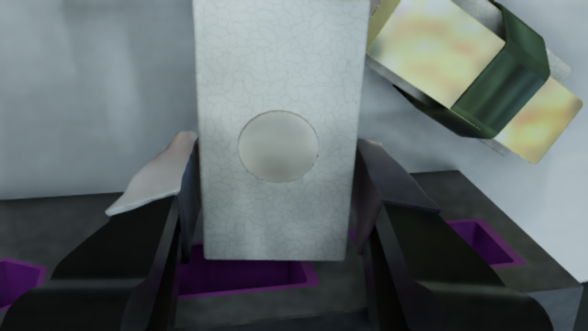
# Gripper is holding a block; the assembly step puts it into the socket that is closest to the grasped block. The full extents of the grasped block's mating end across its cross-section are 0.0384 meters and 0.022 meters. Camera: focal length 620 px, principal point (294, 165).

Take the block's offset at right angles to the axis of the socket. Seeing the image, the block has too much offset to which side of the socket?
The right
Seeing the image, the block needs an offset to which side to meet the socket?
The left
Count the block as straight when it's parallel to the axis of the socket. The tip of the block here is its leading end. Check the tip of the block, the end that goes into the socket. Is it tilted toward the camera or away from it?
Away from it
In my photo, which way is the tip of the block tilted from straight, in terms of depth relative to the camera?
Away from the camera
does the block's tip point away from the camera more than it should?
yes
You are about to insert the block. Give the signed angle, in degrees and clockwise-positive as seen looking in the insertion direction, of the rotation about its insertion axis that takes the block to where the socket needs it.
-10°
